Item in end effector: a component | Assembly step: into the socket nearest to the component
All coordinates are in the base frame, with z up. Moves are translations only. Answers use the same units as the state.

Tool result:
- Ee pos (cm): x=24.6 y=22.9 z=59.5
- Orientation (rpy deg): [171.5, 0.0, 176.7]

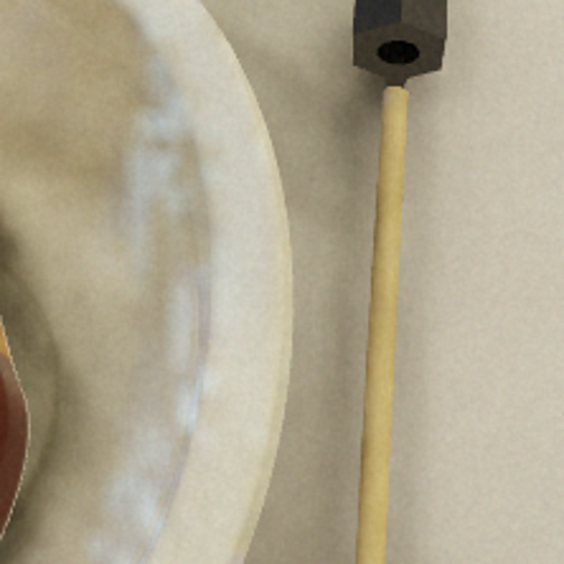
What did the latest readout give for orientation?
[171.5, 0.0, 176.7]
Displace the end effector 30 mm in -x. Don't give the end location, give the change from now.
x=-3.0 y=0.0 z=0.0
